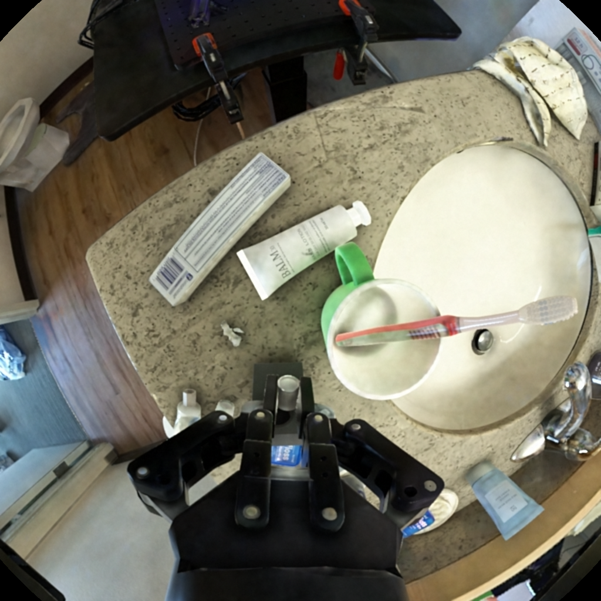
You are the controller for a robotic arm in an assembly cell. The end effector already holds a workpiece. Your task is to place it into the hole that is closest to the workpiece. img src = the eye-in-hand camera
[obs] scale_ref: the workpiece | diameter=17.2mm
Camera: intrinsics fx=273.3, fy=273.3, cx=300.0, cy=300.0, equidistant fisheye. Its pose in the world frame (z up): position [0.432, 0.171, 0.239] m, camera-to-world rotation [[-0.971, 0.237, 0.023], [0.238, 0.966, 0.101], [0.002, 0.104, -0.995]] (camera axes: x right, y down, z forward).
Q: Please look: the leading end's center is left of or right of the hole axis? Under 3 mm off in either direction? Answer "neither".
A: right
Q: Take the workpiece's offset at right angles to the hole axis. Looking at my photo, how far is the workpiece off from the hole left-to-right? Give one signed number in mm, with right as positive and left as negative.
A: +7.4 mm
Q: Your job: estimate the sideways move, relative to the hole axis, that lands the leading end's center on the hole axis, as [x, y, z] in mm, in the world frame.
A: [7.1, -2.4, -0.6]
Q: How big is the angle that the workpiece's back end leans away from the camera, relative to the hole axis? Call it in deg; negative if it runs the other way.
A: 8.3
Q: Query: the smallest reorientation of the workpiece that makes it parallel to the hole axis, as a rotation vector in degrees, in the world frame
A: [-8, 4, 3]
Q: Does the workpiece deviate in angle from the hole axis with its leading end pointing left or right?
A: left
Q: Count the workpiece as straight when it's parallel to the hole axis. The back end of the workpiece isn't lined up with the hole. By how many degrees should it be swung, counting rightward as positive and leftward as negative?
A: -4.0°
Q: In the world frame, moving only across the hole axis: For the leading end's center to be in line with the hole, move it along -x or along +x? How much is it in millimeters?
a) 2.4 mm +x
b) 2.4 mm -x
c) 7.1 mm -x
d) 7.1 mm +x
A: d
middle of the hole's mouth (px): (277, 412)
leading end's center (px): (287, 401)
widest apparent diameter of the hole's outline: 28 px
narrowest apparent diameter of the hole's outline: 24 px
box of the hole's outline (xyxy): [262, 401, 290, 425]
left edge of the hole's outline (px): (262, 413)
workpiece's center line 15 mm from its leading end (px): (288, 386)
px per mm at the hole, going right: 1.4
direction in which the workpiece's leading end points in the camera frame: [-0.09, 0.87, 0.49]
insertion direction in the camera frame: [-0.03, 0.79, 0.62]
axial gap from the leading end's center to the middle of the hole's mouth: 18.6 mm
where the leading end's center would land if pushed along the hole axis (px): (287, 414)
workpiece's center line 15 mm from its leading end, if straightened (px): (287, 388)
